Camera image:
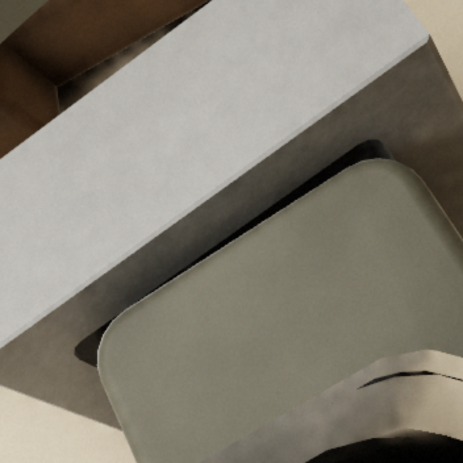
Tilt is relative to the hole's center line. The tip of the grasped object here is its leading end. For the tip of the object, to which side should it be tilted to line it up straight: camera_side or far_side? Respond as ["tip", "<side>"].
["tip", "far_side"]

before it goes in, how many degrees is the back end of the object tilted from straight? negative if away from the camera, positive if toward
-5°

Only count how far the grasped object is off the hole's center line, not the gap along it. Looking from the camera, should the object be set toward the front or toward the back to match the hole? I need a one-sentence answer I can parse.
It should be set toward the back.

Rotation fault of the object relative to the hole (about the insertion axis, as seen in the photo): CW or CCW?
CW

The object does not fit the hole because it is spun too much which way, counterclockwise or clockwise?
clockwise
